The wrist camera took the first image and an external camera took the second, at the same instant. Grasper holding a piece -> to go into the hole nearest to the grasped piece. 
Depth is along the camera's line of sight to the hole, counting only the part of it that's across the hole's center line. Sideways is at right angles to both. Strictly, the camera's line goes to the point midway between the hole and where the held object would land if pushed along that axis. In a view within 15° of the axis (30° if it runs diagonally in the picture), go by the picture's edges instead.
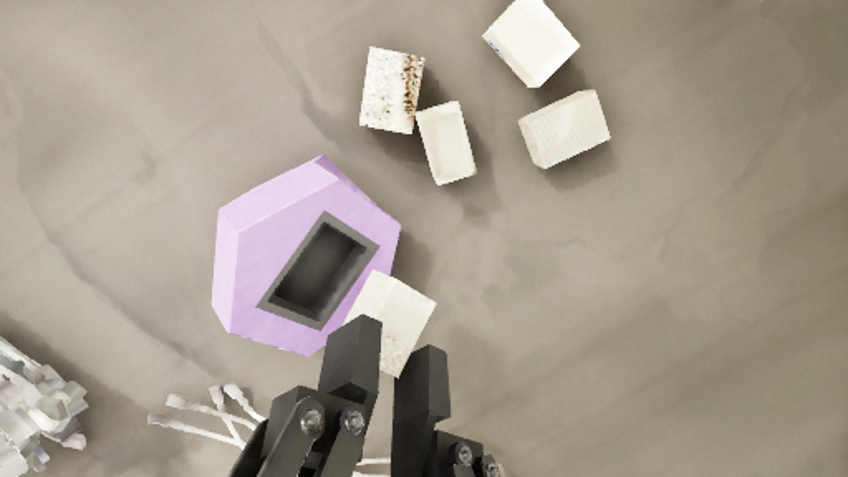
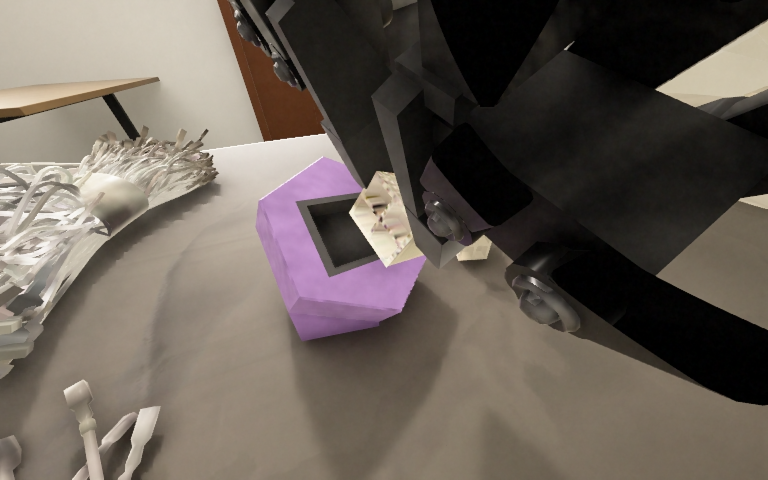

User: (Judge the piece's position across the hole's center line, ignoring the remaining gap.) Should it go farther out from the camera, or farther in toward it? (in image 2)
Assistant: Farther out from the camera, 6.1 mm.
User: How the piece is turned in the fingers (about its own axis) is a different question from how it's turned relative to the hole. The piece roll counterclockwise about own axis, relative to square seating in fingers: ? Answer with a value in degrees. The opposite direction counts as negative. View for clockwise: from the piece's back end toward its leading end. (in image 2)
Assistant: -1
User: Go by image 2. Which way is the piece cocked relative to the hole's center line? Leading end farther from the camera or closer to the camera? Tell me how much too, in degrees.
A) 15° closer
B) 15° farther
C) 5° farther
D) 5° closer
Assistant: A
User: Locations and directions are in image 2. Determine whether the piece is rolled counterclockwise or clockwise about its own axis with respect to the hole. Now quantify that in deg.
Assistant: 0°
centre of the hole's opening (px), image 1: x=322, y=274
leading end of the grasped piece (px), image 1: x=373, y=315
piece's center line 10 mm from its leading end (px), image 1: x=391, y=325
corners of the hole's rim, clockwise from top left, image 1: x=323, y=221, x=371, y=250, x=321, y=322, x=266, y=301
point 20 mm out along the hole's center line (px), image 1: x=354, y=306
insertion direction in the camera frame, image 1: [-0.61, -0.40, 0.69]
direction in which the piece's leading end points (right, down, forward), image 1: [-0.59, -0.15, 0.79]
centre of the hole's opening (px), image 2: x=358, y=226
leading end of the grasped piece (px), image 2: x=398, y=233
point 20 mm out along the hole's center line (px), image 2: x=386, y=190
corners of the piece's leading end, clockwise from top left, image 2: x=348, y=212, x=406, y=209, x=439, y=251, x=386, y=267
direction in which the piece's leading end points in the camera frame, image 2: [-0.50, 0.64, 0.58]
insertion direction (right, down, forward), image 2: [-0.46, 0.46, 0.76]
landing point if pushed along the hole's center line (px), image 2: x=372, y=257
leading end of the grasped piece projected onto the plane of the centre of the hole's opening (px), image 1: x=346, y=289
